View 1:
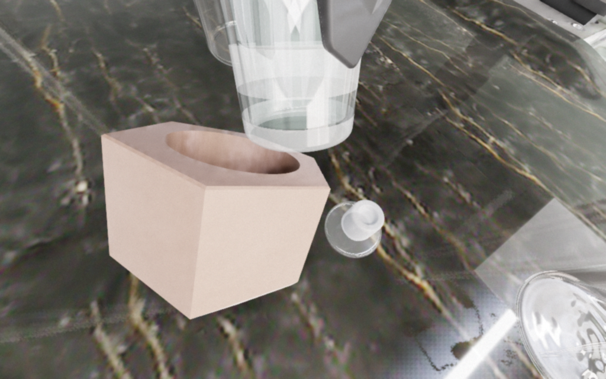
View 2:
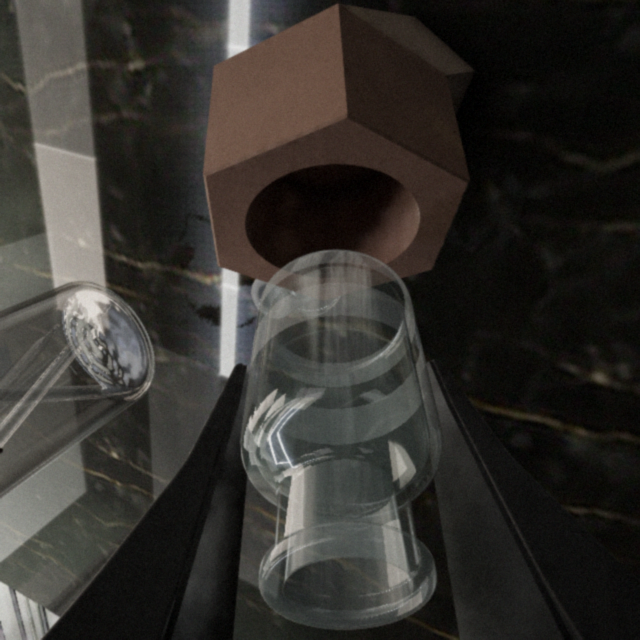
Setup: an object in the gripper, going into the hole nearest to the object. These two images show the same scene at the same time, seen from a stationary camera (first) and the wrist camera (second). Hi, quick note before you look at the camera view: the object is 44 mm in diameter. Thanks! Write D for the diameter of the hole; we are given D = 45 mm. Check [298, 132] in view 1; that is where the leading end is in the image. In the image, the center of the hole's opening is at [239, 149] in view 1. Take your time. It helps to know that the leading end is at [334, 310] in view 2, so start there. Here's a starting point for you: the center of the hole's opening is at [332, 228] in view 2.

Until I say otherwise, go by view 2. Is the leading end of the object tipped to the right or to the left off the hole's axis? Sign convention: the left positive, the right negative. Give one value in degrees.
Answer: 0
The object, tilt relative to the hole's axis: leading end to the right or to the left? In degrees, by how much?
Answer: 0 degrees
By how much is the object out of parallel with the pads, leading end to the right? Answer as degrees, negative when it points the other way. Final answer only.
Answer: +1
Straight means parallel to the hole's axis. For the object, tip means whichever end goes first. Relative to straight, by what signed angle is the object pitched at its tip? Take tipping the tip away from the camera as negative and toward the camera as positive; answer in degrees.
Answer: -22°
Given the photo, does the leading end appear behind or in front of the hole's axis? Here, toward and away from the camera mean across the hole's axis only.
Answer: Behind
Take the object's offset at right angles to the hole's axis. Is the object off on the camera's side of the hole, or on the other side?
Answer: the other side
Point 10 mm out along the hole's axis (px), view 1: [244, 121]
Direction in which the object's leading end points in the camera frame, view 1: [0.02, 0.81, 0.59]
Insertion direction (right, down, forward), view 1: [-0.27, 0.90, 0.35]
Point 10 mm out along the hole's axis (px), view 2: [334, 260]
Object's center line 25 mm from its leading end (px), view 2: [337, 369]
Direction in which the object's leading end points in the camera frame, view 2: [-0.01, -0.62, 0.79]
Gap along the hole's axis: 10 mm
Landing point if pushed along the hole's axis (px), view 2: [333, 282]
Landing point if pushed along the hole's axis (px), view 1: [292, 154]
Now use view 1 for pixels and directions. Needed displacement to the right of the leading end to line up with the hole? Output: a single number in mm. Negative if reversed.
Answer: -21
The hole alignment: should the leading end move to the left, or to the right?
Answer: Left
